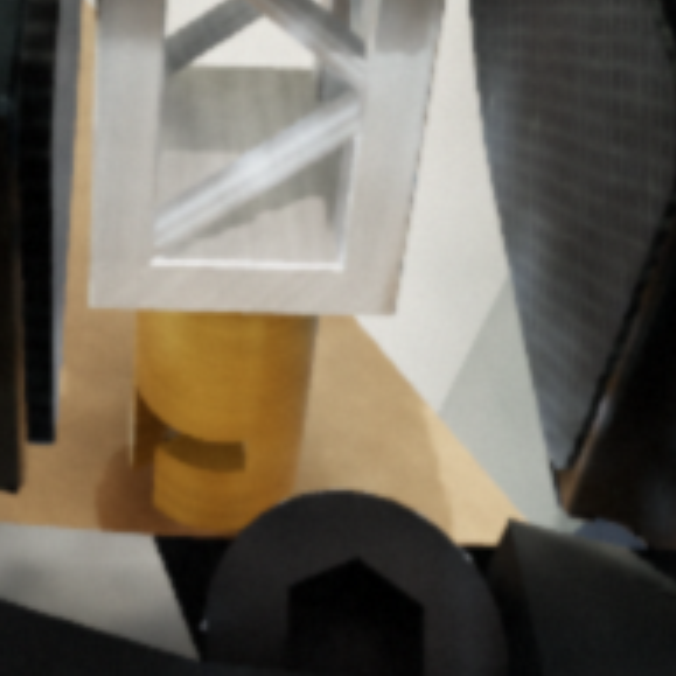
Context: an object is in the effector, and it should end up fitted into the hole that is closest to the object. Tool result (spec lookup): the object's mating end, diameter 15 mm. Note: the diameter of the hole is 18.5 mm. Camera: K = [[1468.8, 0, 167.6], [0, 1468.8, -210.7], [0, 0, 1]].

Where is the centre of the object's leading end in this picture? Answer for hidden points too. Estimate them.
(214, 458)
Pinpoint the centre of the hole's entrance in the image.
(196, 519)
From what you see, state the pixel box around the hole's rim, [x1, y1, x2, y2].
[95, 437, 296, 614]
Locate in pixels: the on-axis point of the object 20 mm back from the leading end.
(228, 295)
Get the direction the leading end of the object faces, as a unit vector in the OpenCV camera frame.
[-0.04, 0.88, 0.48]
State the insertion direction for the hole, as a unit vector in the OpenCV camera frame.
[-0.30, 0.90, 0.32]
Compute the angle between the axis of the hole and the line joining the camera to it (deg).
47
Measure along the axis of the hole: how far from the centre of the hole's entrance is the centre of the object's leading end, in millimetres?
5.0 mm
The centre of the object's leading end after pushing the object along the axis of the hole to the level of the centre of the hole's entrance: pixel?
(196, 500)
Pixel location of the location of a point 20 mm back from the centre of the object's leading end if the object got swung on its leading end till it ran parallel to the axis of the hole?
(289, 277)
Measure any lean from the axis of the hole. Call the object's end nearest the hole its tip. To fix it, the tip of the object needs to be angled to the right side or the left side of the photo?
It needs to be angled to the left side.
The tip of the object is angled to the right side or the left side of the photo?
It is angled to the right side.
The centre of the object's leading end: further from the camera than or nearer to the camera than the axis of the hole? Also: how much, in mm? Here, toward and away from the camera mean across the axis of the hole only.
2.1 mm further
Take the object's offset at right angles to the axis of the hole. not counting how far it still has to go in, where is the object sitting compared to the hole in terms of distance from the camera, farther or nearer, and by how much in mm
farther, 2.1 mm
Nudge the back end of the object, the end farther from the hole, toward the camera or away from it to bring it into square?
Away from it
